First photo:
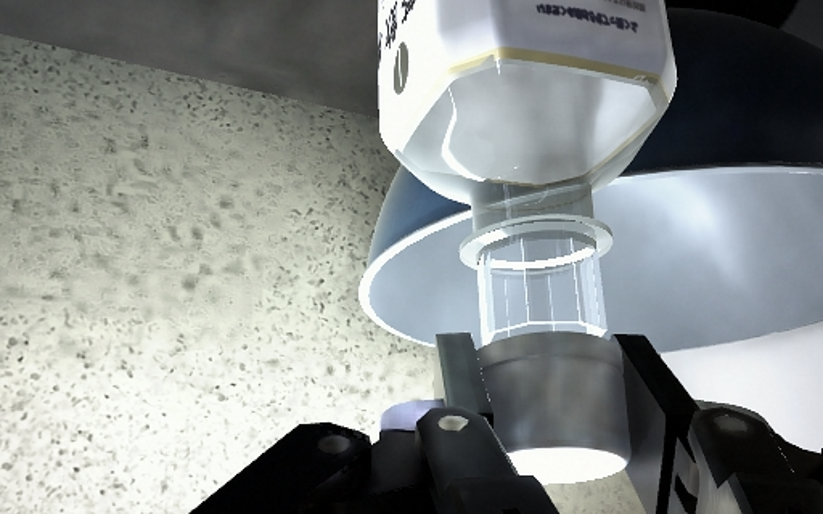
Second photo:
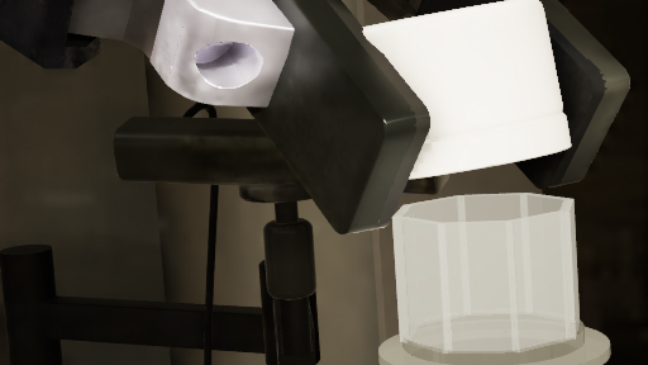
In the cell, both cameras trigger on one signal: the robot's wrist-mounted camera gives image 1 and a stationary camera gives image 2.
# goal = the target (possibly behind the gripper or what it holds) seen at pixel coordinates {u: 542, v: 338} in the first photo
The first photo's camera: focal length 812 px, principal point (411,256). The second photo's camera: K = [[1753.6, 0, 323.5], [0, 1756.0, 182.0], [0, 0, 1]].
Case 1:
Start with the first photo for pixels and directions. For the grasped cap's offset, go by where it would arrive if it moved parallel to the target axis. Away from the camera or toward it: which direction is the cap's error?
Toward the camera.

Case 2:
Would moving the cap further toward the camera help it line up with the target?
No

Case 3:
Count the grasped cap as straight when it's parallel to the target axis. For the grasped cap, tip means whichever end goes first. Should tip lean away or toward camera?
toward
